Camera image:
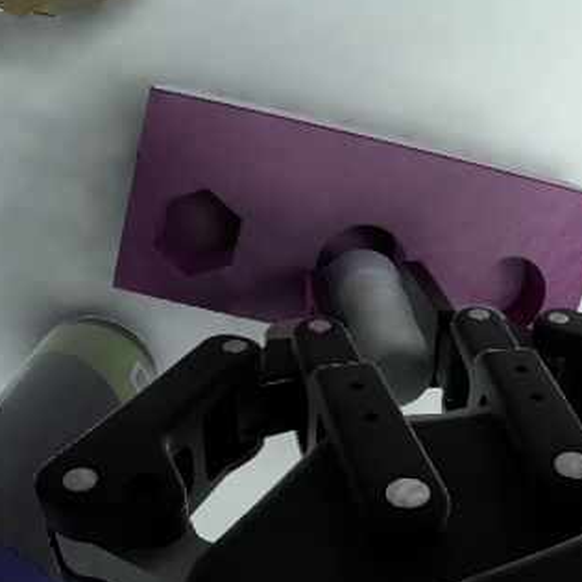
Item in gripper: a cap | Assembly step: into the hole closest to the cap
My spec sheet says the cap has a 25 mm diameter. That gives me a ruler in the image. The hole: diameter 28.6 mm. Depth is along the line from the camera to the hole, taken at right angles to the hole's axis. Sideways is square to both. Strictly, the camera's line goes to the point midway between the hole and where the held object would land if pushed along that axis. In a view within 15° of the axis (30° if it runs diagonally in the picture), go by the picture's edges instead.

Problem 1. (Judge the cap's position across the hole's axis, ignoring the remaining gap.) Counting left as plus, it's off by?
3.1 mm

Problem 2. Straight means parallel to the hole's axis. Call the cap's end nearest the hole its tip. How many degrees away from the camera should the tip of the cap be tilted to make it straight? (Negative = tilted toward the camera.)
4°

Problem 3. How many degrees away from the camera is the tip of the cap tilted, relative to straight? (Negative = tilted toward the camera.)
-4°

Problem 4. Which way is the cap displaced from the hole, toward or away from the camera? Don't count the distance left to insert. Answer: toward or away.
away
